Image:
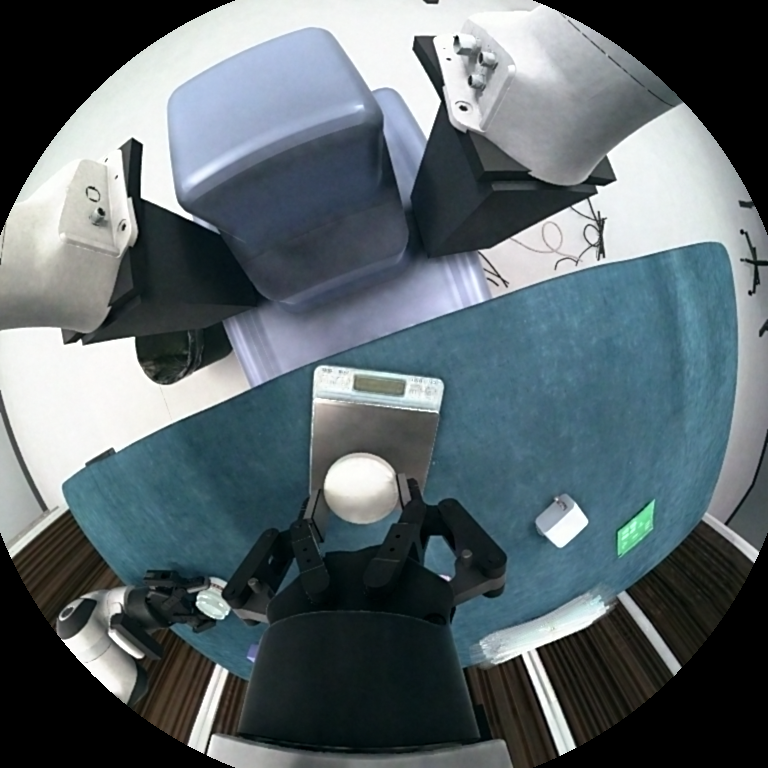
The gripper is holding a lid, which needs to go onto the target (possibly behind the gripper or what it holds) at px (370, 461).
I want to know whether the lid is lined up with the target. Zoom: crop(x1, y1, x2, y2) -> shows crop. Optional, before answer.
crop(280, 360, 510, 590)
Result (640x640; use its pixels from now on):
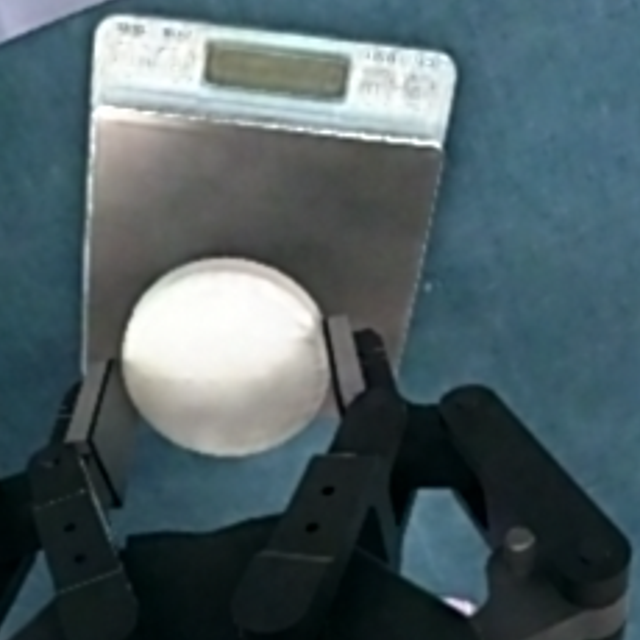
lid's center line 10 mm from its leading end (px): (225, 368)
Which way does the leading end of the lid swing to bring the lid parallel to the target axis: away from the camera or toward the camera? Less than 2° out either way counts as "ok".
toward
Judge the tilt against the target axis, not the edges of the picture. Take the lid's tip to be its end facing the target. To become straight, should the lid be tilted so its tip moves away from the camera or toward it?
It should be tilted so its tip moves toward the camera.
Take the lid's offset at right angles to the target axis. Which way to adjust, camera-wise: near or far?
Near.
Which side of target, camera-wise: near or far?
Far.
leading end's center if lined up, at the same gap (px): (251, 333)
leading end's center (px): (227, 352)
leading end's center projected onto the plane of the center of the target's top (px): (231, 300)
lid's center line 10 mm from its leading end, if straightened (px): (226, 373)
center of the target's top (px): (252, 282)
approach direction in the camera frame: [-0.03, -0.23, 0.97]
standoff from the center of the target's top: 29.0 mm
